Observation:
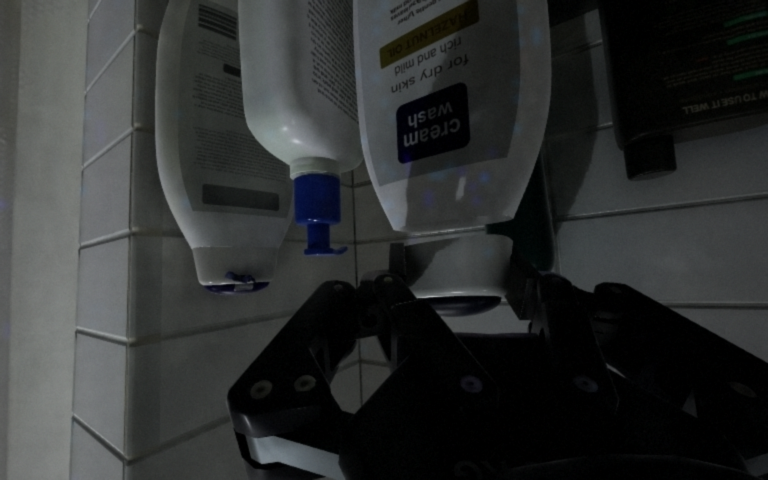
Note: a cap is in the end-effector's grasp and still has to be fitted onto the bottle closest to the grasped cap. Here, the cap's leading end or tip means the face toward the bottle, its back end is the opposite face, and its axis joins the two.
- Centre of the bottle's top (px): (449, 224)

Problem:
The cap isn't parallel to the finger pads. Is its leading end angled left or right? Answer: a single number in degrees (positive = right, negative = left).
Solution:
0
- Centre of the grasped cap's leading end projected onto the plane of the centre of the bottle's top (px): (448, 225)
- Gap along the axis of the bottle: 11.2 mm
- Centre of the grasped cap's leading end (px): (450, 247)
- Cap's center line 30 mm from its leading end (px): (453, 306)

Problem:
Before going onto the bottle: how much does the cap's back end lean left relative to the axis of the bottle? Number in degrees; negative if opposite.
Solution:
1

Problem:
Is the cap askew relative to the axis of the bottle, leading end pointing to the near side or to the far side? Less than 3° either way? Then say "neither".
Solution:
Far side
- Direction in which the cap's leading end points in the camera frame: [0.01, -0.97, 0.26]

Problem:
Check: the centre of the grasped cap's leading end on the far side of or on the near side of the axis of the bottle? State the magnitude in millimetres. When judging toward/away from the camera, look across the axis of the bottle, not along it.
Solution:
Unclear from this view: somewhere between 5.0 mm to the near side and 12.0 mm to the far side. I'd look again from closer, or from another side.
